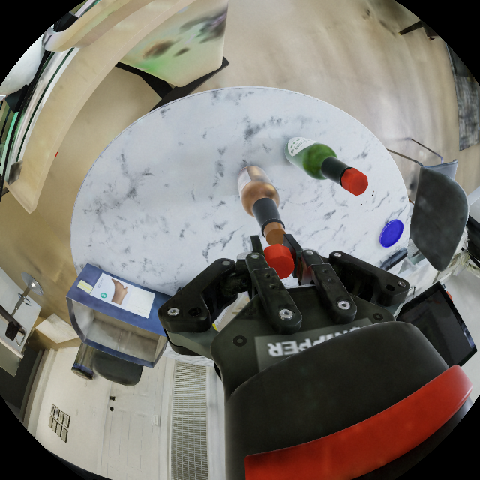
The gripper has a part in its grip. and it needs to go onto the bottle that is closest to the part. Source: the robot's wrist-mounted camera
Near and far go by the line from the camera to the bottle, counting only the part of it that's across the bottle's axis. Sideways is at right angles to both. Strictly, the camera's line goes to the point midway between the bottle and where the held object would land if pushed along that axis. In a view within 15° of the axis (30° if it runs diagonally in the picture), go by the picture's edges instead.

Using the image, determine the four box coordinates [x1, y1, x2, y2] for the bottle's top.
[266, 228, 286, 246]

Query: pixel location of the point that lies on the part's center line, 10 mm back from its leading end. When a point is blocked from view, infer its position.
(278, 264)

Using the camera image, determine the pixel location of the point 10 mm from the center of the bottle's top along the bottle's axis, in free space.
(278, 243)

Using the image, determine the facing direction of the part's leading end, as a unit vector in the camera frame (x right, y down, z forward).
[-0.06, -0.50, 0.86]

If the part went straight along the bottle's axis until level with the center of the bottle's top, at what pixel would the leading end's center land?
(267, 232)

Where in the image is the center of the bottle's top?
(276, 237)

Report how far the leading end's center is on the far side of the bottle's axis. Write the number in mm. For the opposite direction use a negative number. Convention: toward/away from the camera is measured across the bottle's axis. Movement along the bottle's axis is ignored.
-9.5

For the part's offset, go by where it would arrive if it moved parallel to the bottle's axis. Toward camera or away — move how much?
9.5 mm away from the camera.

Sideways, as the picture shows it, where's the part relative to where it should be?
Too far left

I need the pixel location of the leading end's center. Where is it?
(275, 257)

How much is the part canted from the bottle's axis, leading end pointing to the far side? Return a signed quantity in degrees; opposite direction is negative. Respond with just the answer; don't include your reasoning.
4

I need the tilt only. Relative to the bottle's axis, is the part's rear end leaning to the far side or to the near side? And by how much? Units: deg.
Near side, 4°

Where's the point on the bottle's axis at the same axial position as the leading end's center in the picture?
(285, 262)

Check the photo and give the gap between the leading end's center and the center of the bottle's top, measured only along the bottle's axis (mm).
35.8 mm
